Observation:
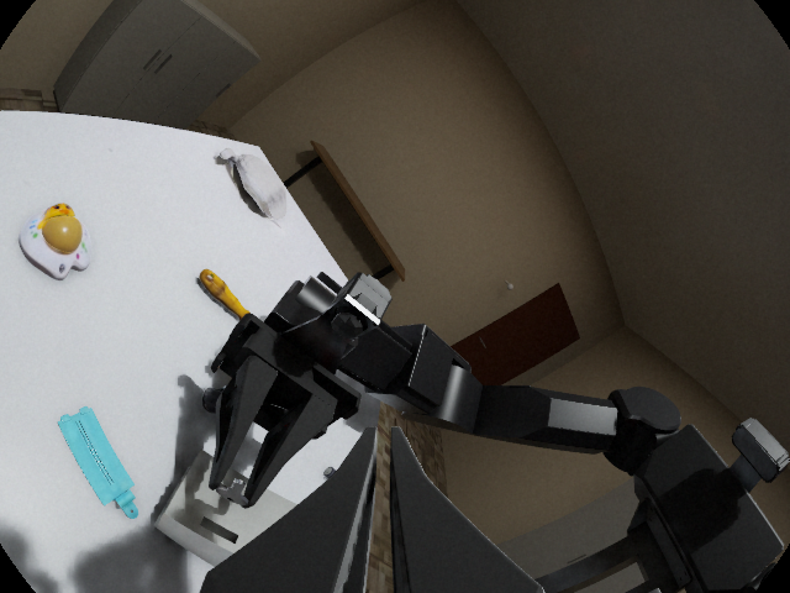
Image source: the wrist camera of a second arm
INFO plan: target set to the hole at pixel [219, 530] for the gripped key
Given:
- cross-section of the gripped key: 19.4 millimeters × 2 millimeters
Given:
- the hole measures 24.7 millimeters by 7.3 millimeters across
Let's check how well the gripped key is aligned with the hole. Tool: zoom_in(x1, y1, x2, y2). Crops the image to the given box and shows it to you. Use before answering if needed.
zoom_in(200, 420, 340, 560)
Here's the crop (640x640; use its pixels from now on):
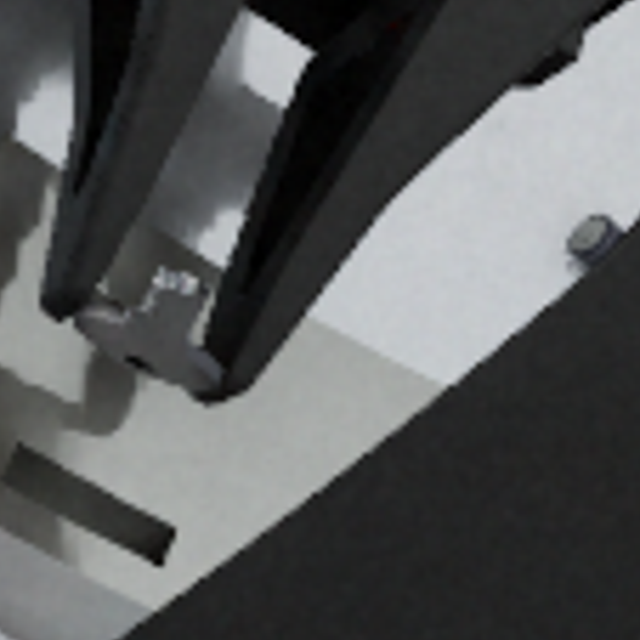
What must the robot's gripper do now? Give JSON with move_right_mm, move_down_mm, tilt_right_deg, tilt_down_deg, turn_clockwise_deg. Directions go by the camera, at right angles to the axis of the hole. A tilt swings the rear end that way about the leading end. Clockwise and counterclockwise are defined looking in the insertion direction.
{"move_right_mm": 5.5, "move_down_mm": 9.9, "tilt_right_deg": 5, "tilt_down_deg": -14, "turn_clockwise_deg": 2}
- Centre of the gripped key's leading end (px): x=138, y=364
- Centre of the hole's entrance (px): x=89, y=506
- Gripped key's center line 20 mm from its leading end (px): x=159, y=330
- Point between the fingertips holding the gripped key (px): x=138, y=354
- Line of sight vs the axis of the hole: 24°
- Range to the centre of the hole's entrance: 22.6 cm
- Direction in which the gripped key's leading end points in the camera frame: [-0.53, 0.69, 0.49]
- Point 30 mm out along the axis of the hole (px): x=153, y=443
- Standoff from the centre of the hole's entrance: 29.1 mm
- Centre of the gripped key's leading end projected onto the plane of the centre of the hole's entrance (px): x=78, y=432
